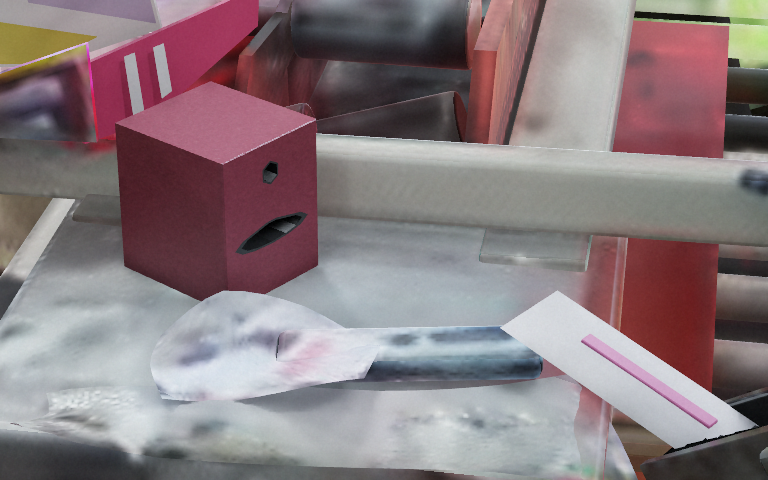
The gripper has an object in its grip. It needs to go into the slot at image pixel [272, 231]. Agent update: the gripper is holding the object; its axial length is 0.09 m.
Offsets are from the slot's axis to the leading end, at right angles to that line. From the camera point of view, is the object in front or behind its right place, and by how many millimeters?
In front, 12.5 mm
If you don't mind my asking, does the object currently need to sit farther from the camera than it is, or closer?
farther
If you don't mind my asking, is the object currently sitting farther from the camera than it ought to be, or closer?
closer
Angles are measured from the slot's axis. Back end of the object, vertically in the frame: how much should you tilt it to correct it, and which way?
11.8°, up
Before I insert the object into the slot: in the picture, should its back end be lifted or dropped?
Lifted
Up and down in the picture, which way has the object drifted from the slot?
Up
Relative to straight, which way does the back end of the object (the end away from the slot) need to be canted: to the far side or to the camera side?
Camera side
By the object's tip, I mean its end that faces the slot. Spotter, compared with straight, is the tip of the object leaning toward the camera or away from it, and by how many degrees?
Toward the camera, 8.8°
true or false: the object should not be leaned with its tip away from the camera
false
